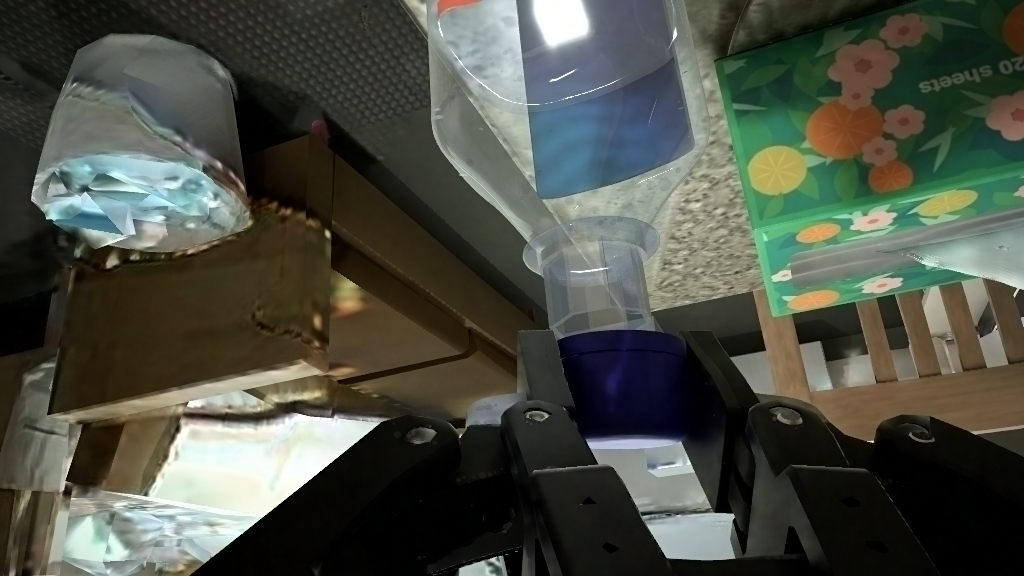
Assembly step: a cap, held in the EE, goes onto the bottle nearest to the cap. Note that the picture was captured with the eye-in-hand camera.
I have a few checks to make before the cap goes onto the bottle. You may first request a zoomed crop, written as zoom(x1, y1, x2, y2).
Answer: zoom(440, 240, 700, 500)
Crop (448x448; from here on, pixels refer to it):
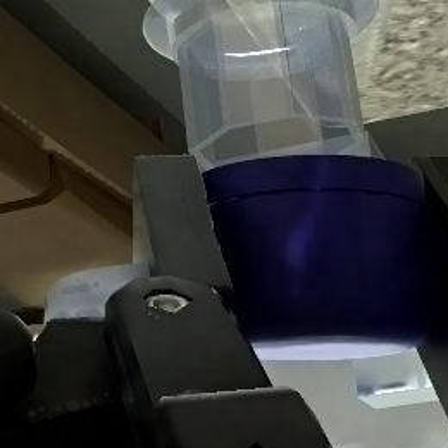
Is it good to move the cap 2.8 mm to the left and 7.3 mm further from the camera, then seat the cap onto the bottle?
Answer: No. Swing the cap's back end 5° to the right and 5° nearer to the camera, pivoting on its leading end. Then make that move, and slide it straight on.
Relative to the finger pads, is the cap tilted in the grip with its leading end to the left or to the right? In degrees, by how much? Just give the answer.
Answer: Right, 1°
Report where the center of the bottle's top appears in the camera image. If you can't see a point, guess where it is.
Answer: [277, 146]
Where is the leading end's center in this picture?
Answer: [304, 183]
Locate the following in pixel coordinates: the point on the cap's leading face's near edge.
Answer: [300, 154]
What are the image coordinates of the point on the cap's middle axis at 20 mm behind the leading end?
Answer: [311, 345]
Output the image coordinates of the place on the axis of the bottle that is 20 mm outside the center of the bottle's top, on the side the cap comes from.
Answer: [297, 294]
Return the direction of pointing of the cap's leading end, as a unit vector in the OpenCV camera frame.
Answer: [0.00, -0.95, 0.31]
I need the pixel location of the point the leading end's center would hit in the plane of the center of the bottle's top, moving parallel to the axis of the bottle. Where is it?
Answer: [296, 124]
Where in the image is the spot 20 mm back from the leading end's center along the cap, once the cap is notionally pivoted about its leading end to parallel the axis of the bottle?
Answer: [327, 342]
